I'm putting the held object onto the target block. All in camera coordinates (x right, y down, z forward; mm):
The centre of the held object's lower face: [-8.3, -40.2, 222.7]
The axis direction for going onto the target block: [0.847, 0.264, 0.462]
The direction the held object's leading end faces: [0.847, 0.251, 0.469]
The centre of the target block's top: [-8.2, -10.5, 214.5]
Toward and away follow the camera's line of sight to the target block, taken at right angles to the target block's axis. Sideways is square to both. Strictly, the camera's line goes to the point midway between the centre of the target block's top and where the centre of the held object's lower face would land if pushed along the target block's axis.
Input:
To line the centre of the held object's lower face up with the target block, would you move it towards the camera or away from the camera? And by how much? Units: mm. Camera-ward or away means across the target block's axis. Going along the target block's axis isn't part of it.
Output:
14 mm towards

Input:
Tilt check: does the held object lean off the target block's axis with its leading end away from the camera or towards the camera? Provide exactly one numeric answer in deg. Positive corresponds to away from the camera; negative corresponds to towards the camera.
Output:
1

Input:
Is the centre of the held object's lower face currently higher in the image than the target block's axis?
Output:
yes

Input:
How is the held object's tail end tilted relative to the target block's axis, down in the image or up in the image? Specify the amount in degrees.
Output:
1° down
